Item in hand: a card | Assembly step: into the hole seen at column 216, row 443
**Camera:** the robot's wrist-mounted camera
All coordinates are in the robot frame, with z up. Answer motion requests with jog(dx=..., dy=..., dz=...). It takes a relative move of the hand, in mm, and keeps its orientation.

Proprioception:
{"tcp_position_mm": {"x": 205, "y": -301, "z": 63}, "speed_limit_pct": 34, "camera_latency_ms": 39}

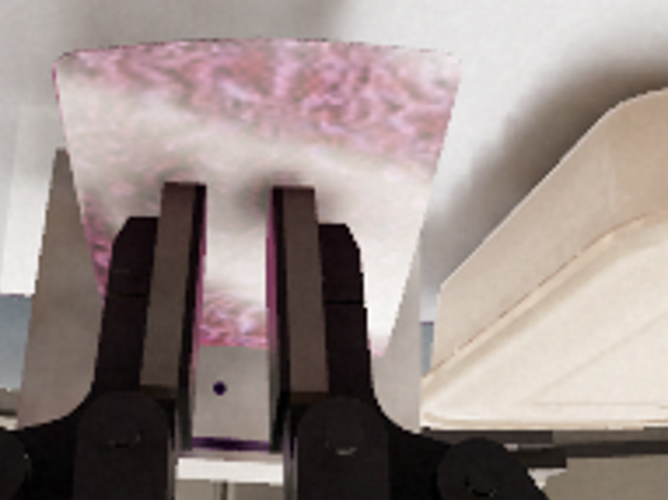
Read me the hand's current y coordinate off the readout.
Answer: -301
